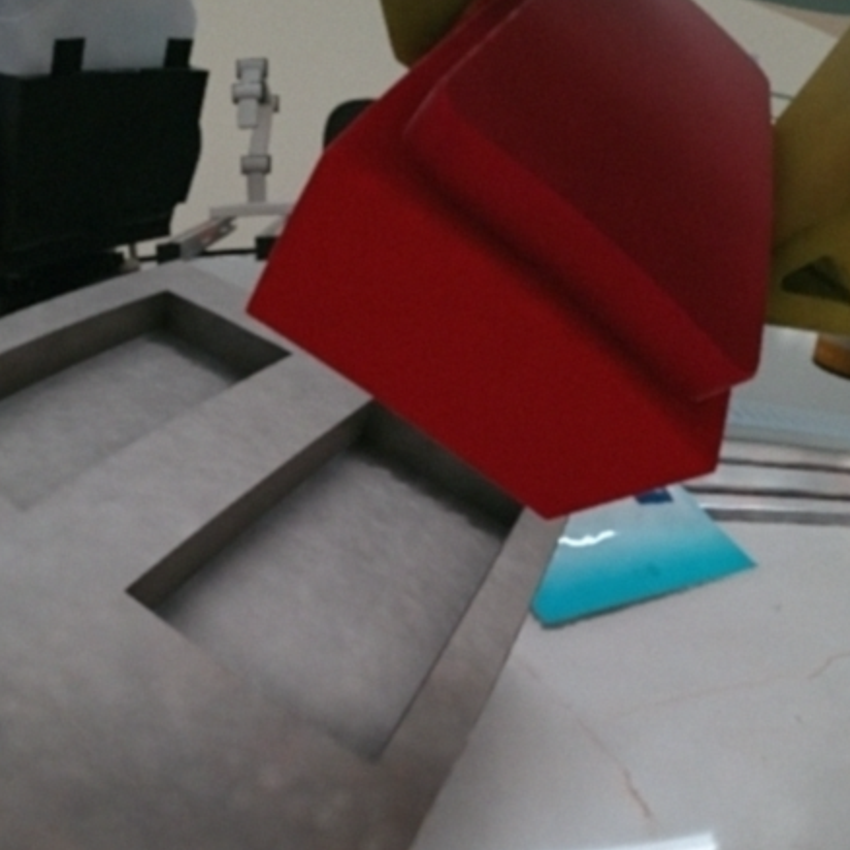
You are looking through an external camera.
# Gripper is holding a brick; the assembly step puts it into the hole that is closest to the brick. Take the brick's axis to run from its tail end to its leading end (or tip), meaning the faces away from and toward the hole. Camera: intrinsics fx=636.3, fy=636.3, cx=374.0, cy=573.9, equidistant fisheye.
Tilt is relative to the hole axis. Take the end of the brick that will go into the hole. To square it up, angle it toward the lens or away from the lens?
Toward the lens
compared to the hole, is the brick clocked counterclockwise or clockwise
counterclockwise
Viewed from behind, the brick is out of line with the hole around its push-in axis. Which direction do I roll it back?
Clockwise
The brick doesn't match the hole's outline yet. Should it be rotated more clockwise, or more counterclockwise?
It should be rotated more clockwise.
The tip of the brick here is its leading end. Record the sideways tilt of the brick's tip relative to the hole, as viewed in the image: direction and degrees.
Left, 17°
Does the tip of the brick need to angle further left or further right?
Further right
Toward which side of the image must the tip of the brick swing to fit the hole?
Right
